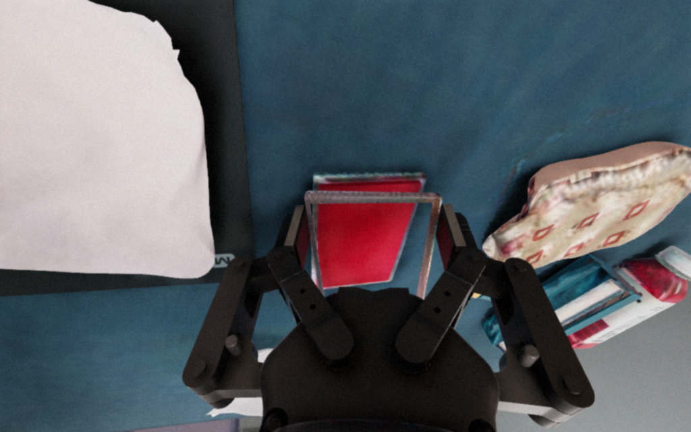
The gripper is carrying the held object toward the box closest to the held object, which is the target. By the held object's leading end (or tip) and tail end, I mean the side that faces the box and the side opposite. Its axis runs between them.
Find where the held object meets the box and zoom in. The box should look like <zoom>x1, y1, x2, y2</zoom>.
<zoom>250, 130, 490, 370</zoom>
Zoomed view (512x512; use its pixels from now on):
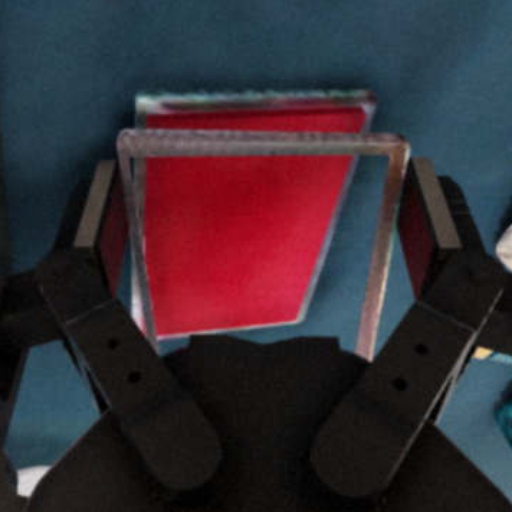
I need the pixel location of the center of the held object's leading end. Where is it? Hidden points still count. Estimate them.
(259, 293)
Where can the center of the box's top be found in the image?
(238, 241)
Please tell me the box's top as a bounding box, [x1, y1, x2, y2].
[138, 112, 368, 339]
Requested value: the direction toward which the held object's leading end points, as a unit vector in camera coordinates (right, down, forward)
[0.05, -0.58, 0.81]
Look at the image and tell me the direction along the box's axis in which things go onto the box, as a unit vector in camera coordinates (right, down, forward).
[-0.20, -0.66, 0.73]
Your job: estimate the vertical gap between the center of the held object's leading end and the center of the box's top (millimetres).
27.6
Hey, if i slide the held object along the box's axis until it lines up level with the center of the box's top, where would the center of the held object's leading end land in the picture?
(240, 234)
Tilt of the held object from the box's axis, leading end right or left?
right
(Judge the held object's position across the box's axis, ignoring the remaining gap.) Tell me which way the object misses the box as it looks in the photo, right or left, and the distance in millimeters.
Right, 1.6 millimeters
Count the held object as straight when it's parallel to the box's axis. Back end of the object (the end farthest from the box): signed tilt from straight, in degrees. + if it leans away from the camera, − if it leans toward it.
-10°
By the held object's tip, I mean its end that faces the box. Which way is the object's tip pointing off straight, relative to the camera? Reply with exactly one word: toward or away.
away
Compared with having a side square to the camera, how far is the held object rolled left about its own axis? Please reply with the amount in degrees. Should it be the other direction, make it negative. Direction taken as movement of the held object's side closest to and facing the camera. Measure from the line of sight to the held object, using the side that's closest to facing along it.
-2
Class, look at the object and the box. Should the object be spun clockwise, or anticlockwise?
clockwise
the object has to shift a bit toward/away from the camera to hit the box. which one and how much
away, 3.3 mm
